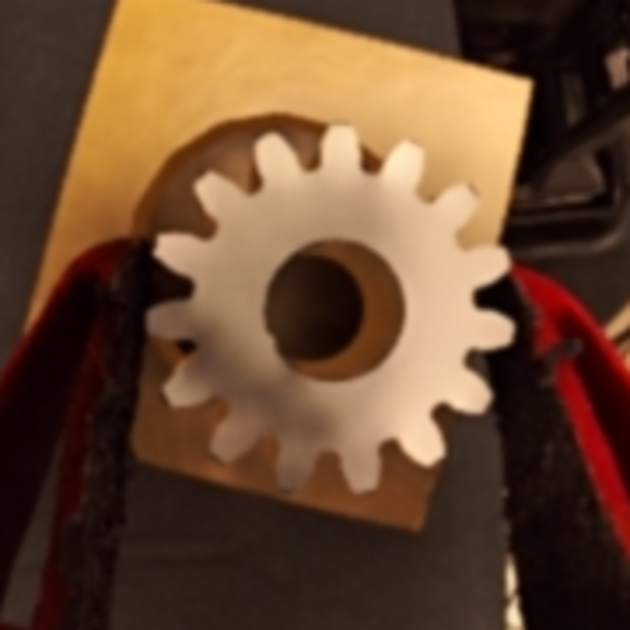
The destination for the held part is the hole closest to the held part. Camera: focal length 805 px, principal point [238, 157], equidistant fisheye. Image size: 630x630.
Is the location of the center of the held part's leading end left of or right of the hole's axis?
right
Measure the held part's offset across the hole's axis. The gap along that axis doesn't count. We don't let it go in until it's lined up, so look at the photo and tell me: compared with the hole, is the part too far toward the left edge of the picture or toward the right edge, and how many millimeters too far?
Toward the right edge, 5.5 mm
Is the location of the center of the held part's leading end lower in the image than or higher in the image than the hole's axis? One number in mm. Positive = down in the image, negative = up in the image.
7.0
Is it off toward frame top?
No
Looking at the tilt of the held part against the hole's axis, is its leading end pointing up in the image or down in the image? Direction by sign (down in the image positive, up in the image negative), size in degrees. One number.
3
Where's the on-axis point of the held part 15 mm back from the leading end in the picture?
[324, 309]
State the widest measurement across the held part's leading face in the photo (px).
296
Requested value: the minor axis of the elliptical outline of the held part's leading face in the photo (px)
292
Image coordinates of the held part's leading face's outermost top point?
[309, 159]
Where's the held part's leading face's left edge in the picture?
[159, 307]
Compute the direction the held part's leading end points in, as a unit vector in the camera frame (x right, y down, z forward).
[-0.02, 0.18, 0.98]
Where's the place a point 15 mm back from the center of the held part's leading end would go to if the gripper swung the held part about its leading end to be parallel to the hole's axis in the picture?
[312, 315]
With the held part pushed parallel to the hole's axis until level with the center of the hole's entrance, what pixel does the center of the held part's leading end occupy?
[310, 306]
